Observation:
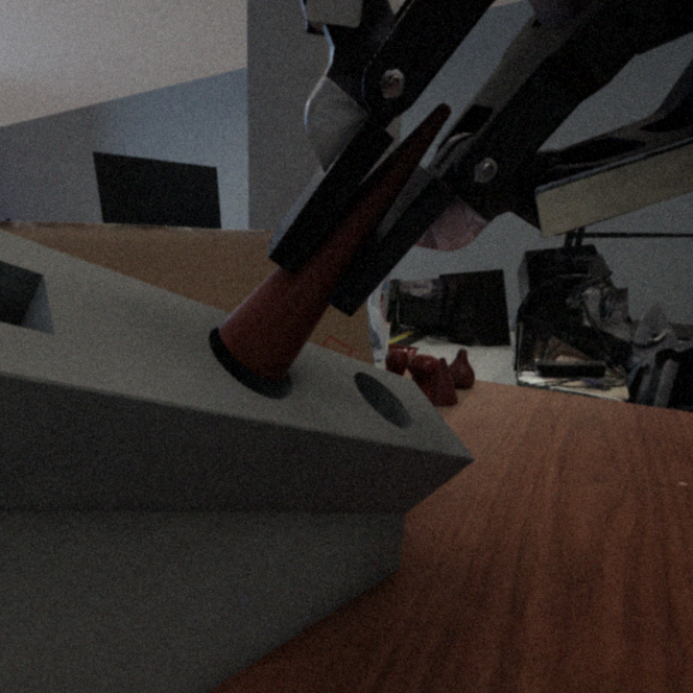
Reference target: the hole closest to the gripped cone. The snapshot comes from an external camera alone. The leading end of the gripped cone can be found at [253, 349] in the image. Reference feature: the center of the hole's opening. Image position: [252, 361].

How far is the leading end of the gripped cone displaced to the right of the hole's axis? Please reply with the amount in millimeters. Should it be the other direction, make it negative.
-1.9

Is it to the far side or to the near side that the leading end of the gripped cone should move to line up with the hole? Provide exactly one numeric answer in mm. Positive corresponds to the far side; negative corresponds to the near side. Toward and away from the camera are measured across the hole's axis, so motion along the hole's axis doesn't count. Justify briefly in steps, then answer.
Leading end at [253, 349], hole at [252, 361]
Gap along the axis ≈ 1.1 mm
Pushed straight in, it lands at [251, 352]
Its miss has a component of 7.0 px to the far side
Scale that way ≈ 1.41 px/mm
Offset = 7.0 / 1.41 = 5.0 mm
Answer: -5.0
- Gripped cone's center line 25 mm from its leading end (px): [305, 284]
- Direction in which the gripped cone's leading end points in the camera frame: [-0.58, 0.65, 0.50]
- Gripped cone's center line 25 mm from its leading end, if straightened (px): [305, 283]
